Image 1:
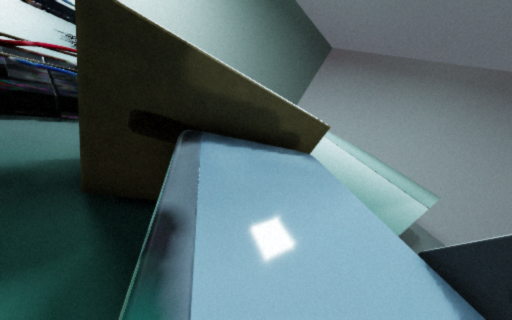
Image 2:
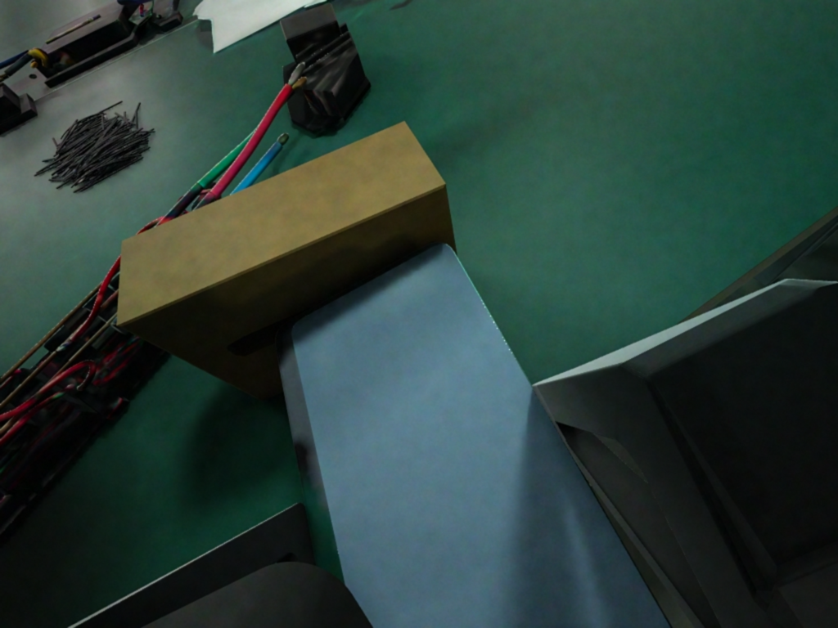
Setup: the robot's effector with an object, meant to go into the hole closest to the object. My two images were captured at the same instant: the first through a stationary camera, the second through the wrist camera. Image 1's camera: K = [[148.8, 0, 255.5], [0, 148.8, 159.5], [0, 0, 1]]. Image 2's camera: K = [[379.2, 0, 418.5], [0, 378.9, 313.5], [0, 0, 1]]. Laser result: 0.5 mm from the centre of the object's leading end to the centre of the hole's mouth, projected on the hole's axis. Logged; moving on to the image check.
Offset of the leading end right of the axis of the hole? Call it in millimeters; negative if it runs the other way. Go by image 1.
18
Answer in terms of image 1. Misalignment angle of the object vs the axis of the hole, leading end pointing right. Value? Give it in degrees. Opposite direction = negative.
-0.3
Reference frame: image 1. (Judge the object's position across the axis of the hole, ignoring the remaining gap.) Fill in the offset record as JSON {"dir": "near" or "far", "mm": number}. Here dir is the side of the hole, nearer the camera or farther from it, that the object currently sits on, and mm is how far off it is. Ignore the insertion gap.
{"dir": "far", "mm": 6}
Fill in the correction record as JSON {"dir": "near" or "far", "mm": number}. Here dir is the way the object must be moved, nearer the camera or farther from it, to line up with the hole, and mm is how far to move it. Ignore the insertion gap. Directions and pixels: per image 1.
{"dir": "near", "mm": 6}
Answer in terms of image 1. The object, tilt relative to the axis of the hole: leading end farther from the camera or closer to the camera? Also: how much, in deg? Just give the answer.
0.9° farther
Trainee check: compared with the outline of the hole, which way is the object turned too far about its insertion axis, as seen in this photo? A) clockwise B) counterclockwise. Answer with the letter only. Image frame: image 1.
B
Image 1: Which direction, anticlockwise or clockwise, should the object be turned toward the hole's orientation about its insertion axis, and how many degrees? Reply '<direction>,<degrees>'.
clockwise,8.3
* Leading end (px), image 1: x=254, y=146
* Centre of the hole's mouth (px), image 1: x=221, y=146
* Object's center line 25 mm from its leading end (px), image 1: x=268, y=173
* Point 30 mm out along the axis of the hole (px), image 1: x=227, y=185
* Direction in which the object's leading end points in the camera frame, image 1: [-0.26, -0.56, 0.79]
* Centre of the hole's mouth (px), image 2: x=324, y=311
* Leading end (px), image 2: x=358, y=286
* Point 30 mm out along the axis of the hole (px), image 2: x=343, y=375
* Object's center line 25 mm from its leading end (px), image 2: x=377, y=337
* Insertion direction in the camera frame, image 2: [-0.36, -0.78, 0.51]
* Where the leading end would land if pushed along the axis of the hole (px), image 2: x=358, y=285
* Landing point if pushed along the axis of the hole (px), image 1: x=253, y=146
